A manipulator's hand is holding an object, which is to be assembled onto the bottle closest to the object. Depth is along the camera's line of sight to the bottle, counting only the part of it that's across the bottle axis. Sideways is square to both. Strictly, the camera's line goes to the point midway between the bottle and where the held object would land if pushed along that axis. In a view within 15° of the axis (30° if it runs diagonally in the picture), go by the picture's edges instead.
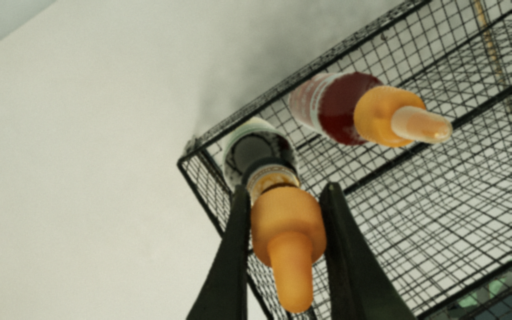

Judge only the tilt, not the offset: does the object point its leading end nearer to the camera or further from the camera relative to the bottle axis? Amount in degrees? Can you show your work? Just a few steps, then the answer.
Leading end at (285, 215)
30 mm back along its center line: (291, 269)
If it were straight, that would be at (304, 252)
The difference has a component of 10.7 px further from the camera
At about 2.31 px/mm, that's 10.7 / 2.31 = 4.6 mm
Its back end leans asin(4.6 / 30) = 9° that way, so its leading end points nearer to the camera
Answer: 9 degrees nearer

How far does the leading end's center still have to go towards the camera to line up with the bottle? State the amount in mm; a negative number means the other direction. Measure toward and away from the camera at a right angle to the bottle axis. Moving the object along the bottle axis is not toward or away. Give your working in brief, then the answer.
Leading end at (285, 215), bottle at (281, 206)
Gap along the axis ≈ 9.6 mm
Pushed straight on, it lands at (281, 206)
Its miss has a component of 0.8 px nearer to the camera
Scale that way ≈ 1.83 px/mm
Offset = 0.8 / 1.83 = 0.4 mm
Answer: -0.4

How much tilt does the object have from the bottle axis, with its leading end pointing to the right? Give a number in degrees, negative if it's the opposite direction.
13

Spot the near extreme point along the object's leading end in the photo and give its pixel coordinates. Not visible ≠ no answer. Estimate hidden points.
(270, 189)

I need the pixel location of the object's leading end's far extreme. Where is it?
(298, 238)

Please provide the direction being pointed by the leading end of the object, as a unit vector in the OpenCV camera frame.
[0.01, -0.49, 0.87]

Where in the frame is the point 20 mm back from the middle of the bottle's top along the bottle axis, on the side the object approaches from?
(291, 226)

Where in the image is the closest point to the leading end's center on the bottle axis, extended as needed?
(286, 215)
